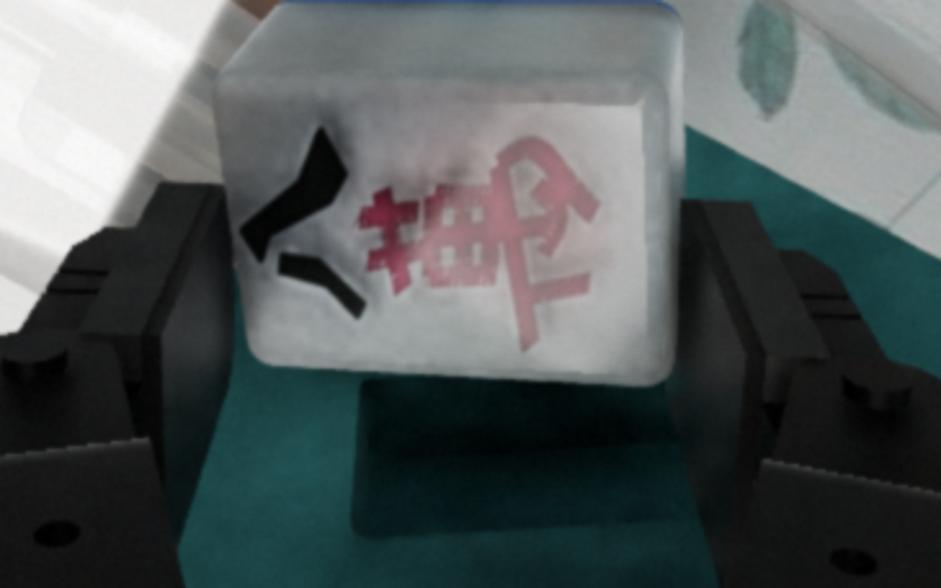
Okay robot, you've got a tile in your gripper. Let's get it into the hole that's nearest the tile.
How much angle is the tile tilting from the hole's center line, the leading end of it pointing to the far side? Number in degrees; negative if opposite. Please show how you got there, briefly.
If it were straight, the tile would be seen about 55° from end-on
It's seen about 58° from end-on
Its back end leans 58 - 55 = 3° to the far side, so its leading end points to the near side
=> -3
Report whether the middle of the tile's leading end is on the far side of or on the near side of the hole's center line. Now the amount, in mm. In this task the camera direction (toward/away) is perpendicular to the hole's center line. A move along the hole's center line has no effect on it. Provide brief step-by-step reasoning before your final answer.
Leading end at (473, 325), hole at (579, 439)
Gap along the axis ≈ 13.2 mm
Pushed straight in, it lands at (481, 425)
Its miss has a component of 19.6 px to the far side
Scale that way ≈ 5.96 px/mm
Offset = 19.6 / 5.96 = 3.3 mm
=> 3.3 mm to the far side
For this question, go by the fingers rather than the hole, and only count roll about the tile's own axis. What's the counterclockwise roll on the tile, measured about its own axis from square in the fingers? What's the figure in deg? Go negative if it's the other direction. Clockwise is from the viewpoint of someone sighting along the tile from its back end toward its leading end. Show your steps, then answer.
Across its leading end, its midline runs from (280, 315) to (677, 335)
Square in the fingers, that would run from (272, 336) to (676, 313)
So it's rolled about 11° clockwise
=> -11
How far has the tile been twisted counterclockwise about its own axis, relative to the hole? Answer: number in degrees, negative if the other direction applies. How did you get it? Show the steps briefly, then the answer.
Across its leading end, its midline runs from (280, 315) to (677, 335)
Matched to the hole, that would run from (271, 338) to (675, 311)
So it's rolled about 12° clockwise
=> -12
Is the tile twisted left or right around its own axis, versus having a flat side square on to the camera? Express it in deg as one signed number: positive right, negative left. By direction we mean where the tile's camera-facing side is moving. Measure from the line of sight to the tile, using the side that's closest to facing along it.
-13
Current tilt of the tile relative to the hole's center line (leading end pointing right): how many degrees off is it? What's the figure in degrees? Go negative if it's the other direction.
0
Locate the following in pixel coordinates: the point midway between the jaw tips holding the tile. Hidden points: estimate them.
(451, 299)
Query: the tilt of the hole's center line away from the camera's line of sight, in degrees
51
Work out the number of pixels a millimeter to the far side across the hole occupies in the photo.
6.1
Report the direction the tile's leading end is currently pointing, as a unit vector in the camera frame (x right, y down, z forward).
[0.08, 0.92, 0.39]
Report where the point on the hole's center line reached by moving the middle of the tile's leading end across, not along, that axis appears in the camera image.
(574, 337)
